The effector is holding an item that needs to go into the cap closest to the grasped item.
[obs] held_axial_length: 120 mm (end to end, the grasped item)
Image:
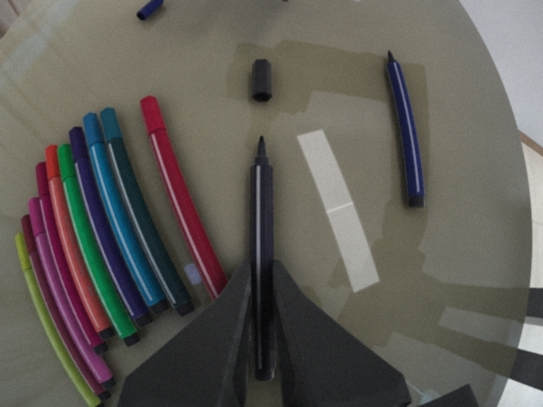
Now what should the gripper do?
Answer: It's lined up and straight, so slide it straight in.
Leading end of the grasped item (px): [261, 135]
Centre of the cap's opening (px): [261, 97]
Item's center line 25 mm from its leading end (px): [261, 181]
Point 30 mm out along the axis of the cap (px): [262, 144]
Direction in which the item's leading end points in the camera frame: [-0.01, -0.97, 0.22]
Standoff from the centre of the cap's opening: 2.49 cm
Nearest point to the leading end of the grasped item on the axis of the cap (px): [262, 135]
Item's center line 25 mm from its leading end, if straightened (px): [262, 181]
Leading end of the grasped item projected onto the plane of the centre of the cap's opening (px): [261, 96]
